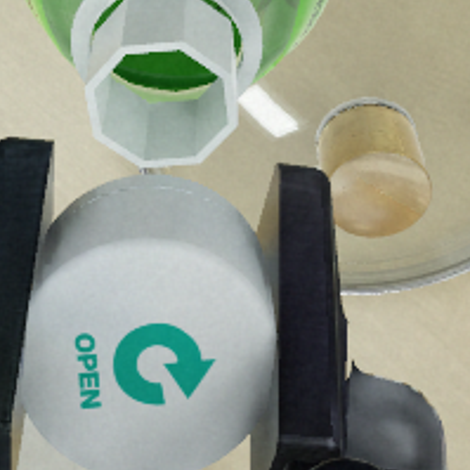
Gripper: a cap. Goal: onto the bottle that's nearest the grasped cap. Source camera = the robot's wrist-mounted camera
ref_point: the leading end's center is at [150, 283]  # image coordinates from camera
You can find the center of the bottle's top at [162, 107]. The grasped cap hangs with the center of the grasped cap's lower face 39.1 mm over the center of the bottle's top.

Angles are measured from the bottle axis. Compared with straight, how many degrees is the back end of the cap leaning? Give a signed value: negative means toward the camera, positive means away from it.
-17°

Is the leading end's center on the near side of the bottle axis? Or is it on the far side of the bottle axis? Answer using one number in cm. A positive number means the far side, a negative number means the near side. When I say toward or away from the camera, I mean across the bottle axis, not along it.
0.07
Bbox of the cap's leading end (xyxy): [32, 173, 266, 389]
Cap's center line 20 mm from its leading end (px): [147, 362]
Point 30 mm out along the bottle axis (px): [151, 232]
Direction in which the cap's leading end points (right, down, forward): [-0.04, -0.22, 0.97]
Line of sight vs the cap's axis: 25°
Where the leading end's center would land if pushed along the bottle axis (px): [164, 111]
